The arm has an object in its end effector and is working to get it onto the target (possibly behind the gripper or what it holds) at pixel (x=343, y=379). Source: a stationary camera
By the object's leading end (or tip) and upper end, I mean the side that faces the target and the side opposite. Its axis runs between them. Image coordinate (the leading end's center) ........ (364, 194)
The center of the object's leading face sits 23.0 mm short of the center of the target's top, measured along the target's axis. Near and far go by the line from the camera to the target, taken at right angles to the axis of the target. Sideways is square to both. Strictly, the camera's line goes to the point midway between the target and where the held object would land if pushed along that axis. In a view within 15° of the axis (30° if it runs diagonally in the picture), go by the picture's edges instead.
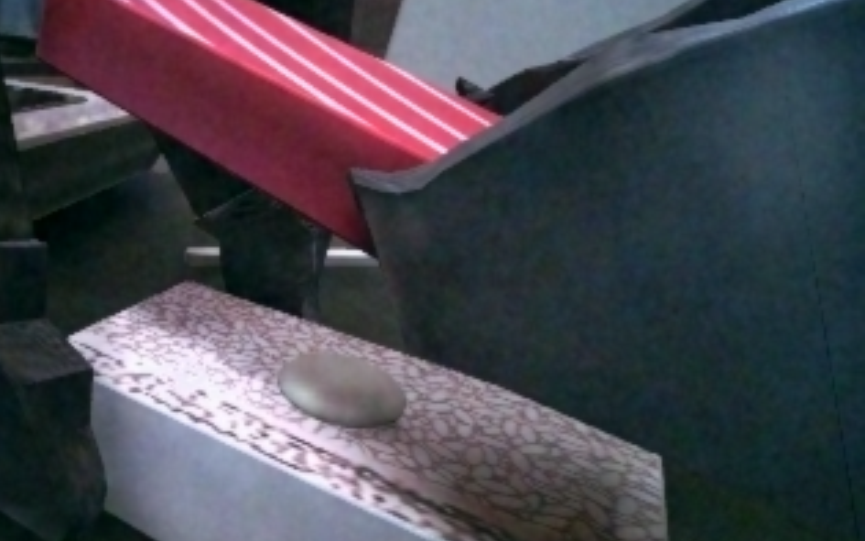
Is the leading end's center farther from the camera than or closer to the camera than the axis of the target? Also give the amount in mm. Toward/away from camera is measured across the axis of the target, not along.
closer, 1.9 mm

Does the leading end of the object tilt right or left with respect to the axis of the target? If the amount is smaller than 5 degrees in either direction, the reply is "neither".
left

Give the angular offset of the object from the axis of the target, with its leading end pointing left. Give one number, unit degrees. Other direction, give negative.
13

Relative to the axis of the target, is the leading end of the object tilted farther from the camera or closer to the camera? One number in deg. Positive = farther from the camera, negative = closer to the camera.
8

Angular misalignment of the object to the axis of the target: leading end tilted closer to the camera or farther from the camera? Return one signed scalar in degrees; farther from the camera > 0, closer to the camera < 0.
8

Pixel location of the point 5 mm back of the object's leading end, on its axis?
(388, 150)

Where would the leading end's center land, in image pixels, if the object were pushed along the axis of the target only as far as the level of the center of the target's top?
(318, 380)
